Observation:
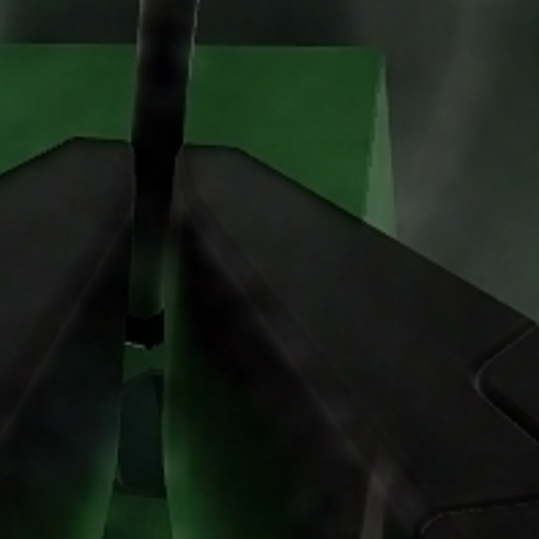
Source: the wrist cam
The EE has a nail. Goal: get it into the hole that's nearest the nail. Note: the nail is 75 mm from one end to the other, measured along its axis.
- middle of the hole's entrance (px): (166,431)
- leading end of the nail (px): (141,312)
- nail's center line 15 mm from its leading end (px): (153,178)
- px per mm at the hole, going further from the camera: 10.8
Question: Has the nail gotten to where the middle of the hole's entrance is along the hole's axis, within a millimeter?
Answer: no
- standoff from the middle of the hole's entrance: 1.22 cm
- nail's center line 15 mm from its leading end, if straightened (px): (109,145)
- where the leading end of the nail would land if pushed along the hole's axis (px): (163,430)
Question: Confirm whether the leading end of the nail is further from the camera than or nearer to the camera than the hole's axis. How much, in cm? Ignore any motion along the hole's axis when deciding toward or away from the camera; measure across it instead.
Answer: 0.01 cm further
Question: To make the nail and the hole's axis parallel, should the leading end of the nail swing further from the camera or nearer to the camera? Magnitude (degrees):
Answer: 13 degrees nearer
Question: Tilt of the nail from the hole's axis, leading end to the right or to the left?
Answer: left
